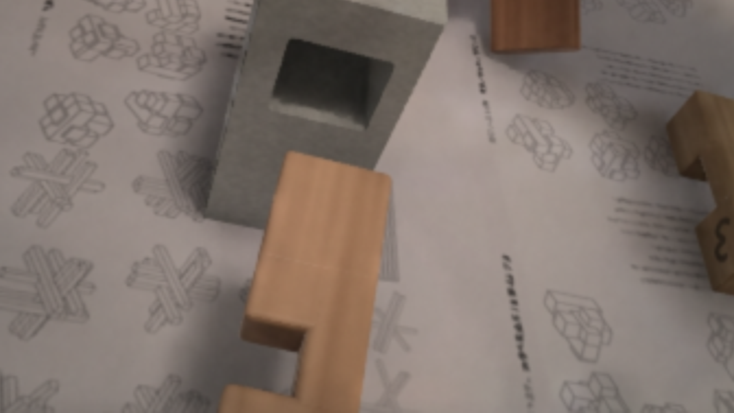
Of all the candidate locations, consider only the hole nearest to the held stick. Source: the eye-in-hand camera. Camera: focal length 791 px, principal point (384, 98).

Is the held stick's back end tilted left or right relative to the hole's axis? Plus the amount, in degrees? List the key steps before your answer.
Leading end at (330, 190)
30 mm back along its center line: (298, 350)
If it were straight, that would be at (315, 350)
The difference has a component of 17.4 px left
At about 6.63 px/mm, that's 17.4 / 6.63 = 2.6 mm
Its back end leans asin(2.6 / 30) = 5° that way, so its leading end points right
So: 5 degrees left
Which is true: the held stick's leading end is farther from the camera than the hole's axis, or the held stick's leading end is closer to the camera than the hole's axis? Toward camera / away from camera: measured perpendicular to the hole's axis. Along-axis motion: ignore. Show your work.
Leading end at (330, 190), hole at (329, 87)
Gap along the axis ≈ 20.9 mm
Pushed straight in, it lands at (338, 105)
Its miss has a component of 16.8 px farther from the camera
Scale that way ≈ 3.58 px/mm
Offset = 16.8 / 3.58 = 4.7 mm
So: farther
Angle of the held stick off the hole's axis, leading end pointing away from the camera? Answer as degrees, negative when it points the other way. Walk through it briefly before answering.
If it were straight, the held stick would be seen about 53° from end-on
It's seen about 54° from end-on
Its back end leans 54 - 53 = 1° farther from the camera, so its leading end points closer to the camera
So: -1
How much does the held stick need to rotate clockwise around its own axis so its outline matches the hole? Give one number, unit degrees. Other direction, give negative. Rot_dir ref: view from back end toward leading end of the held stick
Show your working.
Across its leading end, its midline runs from (279, 178) to (381, 203)
Matched to the hole, that would run from (279, 176) to (380, 205)
So it's rolled about 4° counterclockwise
So: 4
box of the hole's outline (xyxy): [266, 36, 396, 132]
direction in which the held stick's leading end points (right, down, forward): [0.12, -0.72, 0.68]
